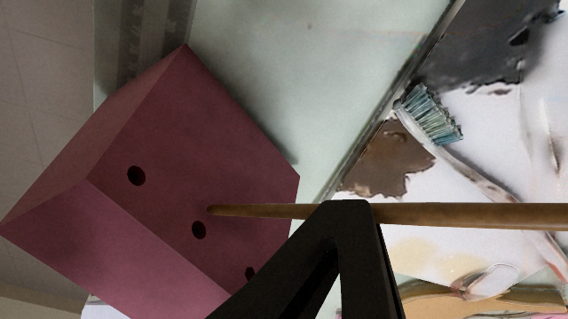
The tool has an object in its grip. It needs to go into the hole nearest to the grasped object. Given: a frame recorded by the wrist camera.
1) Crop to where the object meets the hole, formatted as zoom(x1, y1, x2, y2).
zoom(180, 170, 280, 270)
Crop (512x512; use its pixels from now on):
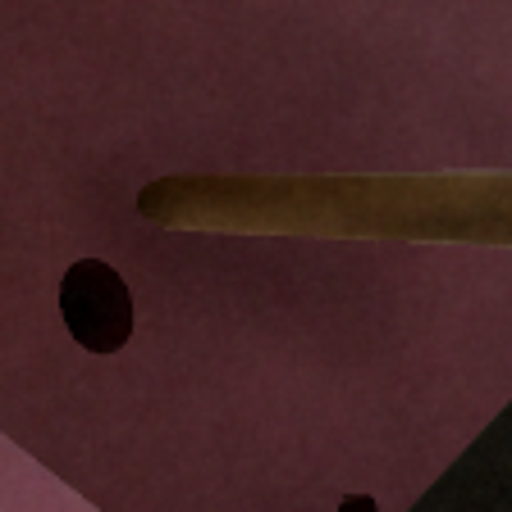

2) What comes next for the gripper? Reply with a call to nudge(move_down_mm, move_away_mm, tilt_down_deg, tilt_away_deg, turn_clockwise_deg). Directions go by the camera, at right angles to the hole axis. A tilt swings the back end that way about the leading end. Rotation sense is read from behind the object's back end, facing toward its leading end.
nudge(5.6, -6.8, -16, 5, 0)

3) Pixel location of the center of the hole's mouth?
(97, 306)

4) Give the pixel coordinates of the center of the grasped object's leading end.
(150, 201)

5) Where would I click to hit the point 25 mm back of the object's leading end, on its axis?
(428, 207)

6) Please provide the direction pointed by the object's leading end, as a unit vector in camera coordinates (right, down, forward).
[-0.83, 0.05, 0.56]

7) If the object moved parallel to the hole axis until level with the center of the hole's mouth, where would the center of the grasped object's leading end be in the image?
(133, 208)

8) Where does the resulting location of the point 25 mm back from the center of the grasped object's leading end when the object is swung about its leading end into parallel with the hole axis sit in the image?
(420, 96)
